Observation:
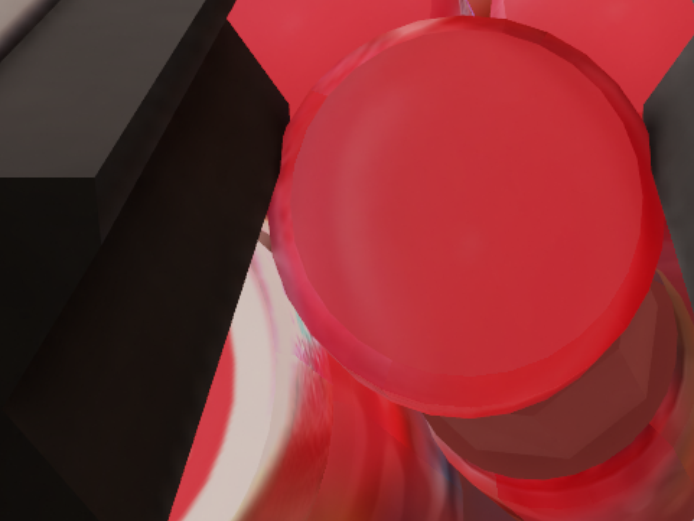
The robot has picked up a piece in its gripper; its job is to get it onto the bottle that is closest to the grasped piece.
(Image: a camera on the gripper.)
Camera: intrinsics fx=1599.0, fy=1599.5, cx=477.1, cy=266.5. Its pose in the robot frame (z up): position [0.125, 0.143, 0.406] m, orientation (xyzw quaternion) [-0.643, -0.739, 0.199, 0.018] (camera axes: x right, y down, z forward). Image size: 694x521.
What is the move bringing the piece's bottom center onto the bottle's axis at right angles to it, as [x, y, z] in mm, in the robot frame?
[1.4, 1.6, 0.0]

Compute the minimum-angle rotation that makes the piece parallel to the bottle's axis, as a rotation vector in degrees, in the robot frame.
[15, -8, 0]

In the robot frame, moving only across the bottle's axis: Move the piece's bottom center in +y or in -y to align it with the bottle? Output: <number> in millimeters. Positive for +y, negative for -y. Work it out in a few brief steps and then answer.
Move right ≈ 1.3 mm, along [-0.18, 0.98, 0.00]
Move down in the image ≈ 1.7 mm, along [0.98, 0.18, 0.00]
y: 1.3 × 0.98 + 1.7 × 0.18 = 1.6 mm
=> 1.6

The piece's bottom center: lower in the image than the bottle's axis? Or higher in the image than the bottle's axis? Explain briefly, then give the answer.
Bottom at (466, 243), bottle at (499, 287)
Gap along the axis ≈ 6.9 mm
Pushed straight on, it lands at (485, 269)
Its miss has a component of 18.4 px up in the image
Scale that way ≈ 10.94 px/mm
Offset = 18.4 / 10.94 = 1.7 mm
=> higher

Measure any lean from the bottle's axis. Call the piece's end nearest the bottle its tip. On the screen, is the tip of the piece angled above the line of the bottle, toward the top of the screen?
Yes

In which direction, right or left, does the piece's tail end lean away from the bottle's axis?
right
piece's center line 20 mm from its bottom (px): (466, 198)
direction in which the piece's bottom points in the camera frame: [-0.01, 0.14, 0.99]
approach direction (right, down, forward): [0.23, 0.32, 0.92]
